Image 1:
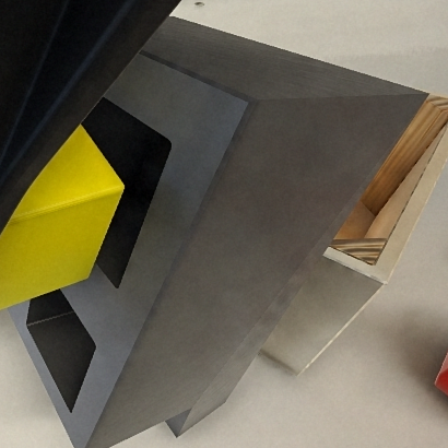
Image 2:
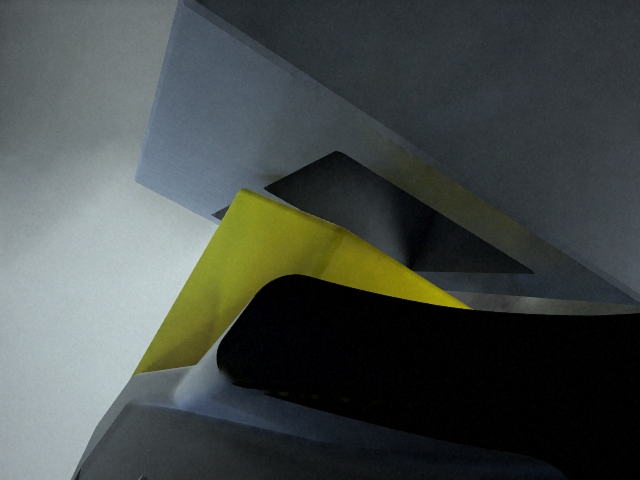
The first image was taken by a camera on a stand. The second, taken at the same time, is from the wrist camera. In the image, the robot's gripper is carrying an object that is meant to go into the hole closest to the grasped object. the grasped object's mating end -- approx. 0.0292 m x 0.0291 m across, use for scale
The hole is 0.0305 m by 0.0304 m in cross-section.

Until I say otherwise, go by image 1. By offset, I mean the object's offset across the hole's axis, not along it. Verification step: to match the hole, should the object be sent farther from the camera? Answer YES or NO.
NO
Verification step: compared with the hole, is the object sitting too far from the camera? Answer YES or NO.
YES
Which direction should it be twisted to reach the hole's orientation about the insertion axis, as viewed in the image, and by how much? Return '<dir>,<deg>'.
counterclockwise,15
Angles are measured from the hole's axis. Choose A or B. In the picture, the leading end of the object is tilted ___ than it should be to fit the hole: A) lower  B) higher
B
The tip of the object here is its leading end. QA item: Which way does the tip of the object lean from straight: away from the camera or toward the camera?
The tip leans 7° toward the camera.
